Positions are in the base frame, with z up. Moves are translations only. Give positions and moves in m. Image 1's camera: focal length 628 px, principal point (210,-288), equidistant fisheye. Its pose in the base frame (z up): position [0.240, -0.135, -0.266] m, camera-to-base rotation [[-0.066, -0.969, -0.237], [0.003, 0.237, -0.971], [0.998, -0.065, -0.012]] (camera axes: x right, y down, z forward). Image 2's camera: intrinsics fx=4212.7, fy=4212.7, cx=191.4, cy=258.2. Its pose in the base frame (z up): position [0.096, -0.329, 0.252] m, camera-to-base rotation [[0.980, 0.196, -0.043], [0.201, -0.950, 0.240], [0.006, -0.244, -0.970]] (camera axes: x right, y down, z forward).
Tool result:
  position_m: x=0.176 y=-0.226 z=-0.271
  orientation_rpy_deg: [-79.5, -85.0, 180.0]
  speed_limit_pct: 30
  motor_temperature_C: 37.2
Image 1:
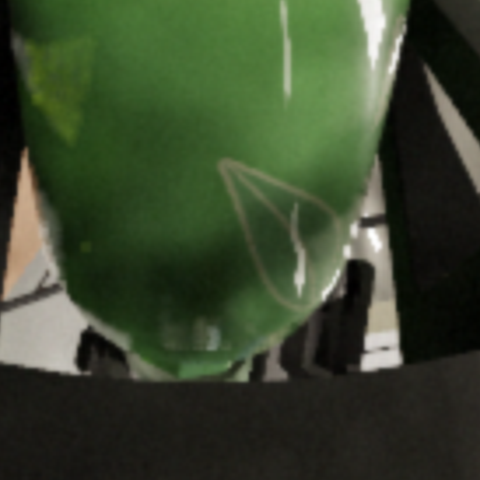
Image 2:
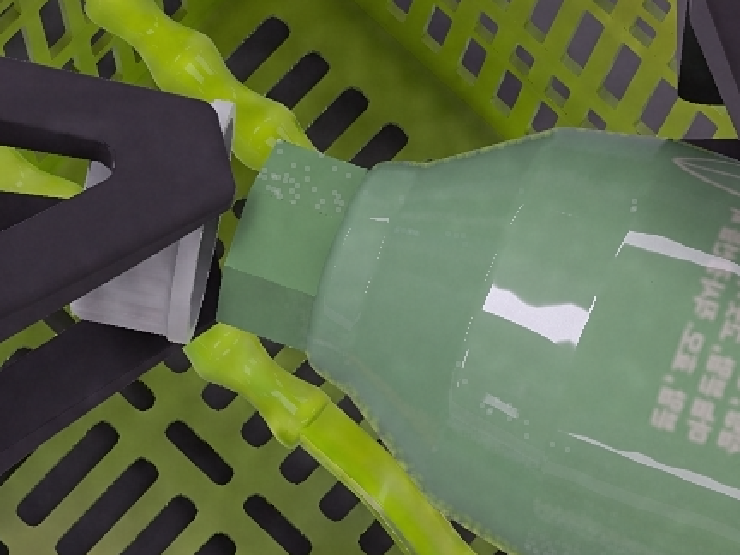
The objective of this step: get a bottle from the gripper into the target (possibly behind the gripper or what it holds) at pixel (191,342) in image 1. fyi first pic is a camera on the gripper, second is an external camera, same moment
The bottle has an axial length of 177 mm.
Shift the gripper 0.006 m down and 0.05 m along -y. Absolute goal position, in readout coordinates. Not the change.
x=0.176 y=-0.276 z=-0.277
